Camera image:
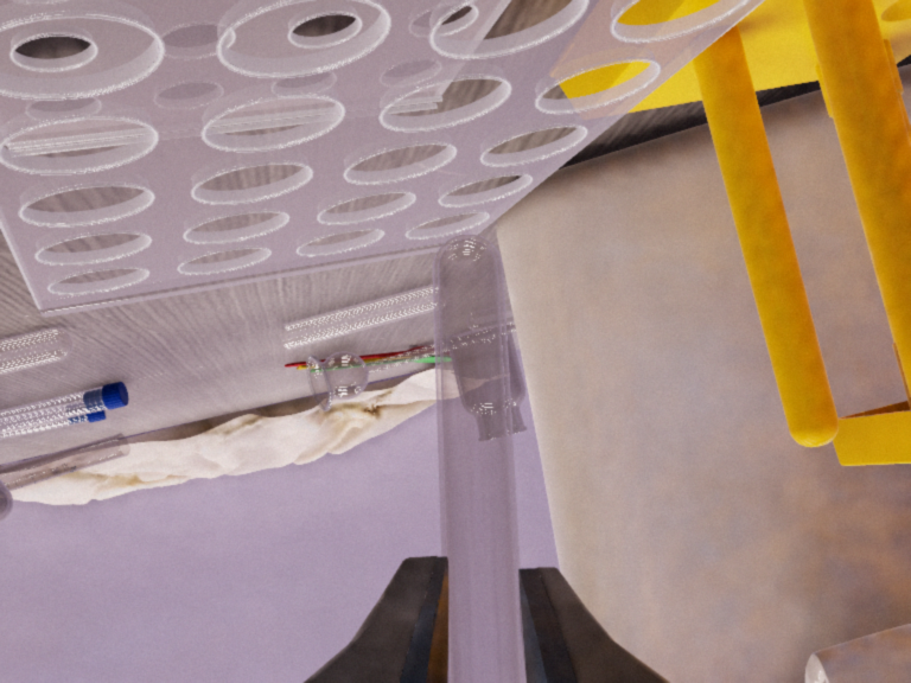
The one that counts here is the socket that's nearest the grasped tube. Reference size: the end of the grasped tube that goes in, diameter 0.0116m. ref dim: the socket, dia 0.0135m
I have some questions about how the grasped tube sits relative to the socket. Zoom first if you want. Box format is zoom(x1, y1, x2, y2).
zoom(280, 140, 670, 530)
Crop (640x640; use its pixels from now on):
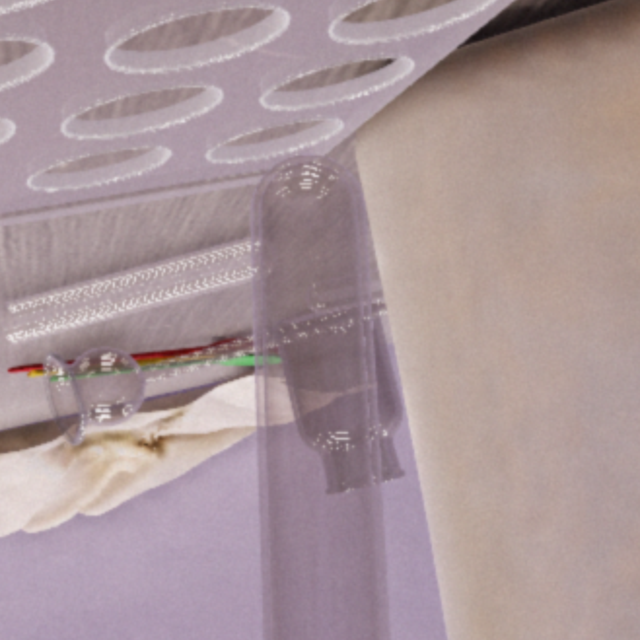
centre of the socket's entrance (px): (275, 142)
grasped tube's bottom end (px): (305, 159)
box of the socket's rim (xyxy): [210, 120, 340, 162]
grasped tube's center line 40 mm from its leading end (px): (322, 551)
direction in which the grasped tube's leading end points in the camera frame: [-0.04, -0.95, 0.31]
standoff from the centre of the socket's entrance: 2.8 mm
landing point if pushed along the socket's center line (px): (299, 132)
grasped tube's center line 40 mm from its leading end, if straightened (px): (400, 547)

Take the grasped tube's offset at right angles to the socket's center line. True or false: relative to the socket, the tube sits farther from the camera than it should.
False

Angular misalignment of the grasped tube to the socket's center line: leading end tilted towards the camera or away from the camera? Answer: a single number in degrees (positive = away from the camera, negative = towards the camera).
13

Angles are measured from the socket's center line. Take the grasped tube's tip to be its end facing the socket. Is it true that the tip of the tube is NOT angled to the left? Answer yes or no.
yes

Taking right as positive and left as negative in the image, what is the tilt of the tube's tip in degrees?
10°

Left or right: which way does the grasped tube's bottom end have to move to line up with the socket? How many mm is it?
left, 2.6 mm
